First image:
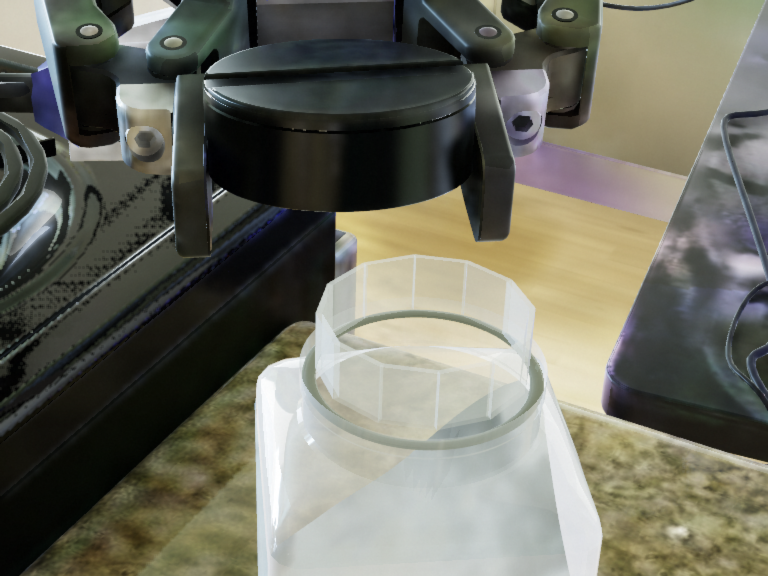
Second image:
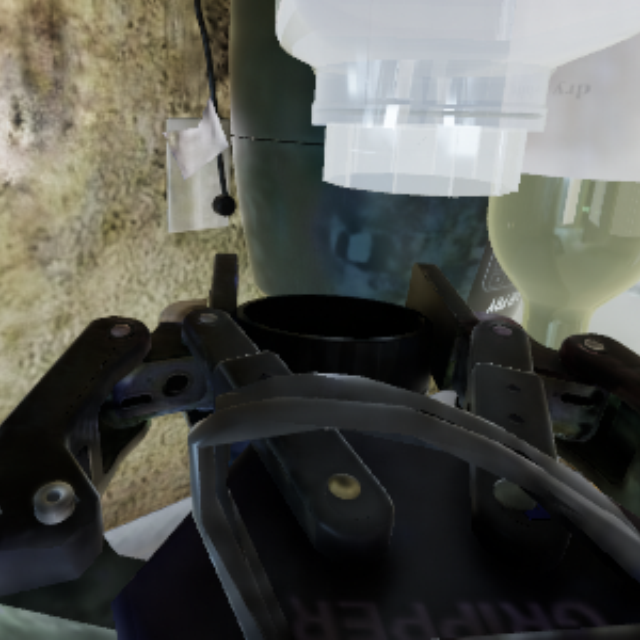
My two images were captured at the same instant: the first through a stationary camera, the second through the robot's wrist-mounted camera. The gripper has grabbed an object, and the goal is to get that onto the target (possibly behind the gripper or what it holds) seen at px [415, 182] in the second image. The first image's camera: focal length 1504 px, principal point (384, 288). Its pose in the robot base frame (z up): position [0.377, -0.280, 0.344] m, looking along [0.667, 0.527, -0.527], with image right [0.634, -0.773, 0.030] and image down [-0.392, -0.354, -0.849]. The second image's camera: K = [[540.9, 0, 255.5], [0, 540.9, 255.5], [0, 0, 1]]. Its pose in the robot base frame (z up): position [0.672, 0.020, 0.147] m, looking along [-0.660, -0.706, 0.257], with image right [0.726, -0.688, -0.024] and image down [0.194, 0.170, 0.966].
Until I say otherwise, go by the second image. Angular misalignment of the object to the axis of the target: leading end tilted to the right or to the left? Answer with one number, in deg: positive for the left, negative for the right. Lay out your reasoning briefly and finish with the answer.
Leading end at (331, 313)
10 mm back along its center line: (330, 347)
If it were straight, that would be at (329, 345)
The difference has a component of 0.7 px to the right
At about 3.53 px/mm, that's 0.7 / 3.53 = 0.2 mm
Its rear end leans asin(0.2 / 10) = 1° that way, so its leading end points to the left
Answer: +1
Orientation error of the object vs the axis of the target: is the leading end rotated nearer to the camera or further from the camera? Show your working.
Leading end at (331, 313)
10 mm back along its center line: (330, 347)
If it were straight, that would be at (329, 345)
The difference has a component of 1.9 px nearer to the camera
At about 1.45 px/mm, that's 1.9 / 1.45 = 1.3 mm
Its rear end leans asin(1.3 / 10) = 7° that way, so its leading end points further from the camera
Answer: further
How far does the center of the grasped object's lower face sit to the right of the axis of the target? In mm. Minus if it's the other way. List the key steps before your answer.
Leading end at (331, 313), target at (415, 182)
Gap along the axis ≈ 37.5 mm
Pushed straight on, it lands at (340, 180)
Its miss has a component of 75.4 px to the left
Scale that way ≈ 3.87 px/mm
Offset = 75.4 / 3.87 = 19.5 mm
Answer: -19.5
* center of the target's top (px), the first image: (426, 310)
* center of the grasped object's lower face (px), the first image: (340, 164)
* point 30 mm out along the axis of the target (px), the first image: (432, 191)
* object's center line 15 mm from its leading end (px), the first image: (339, 94)
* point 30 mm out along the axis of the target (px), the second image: (405, 290)
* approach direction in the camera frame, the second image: [0.02, -0.97, -0.26]
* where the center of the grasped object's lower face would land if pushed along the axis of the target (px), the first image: (337, 316)
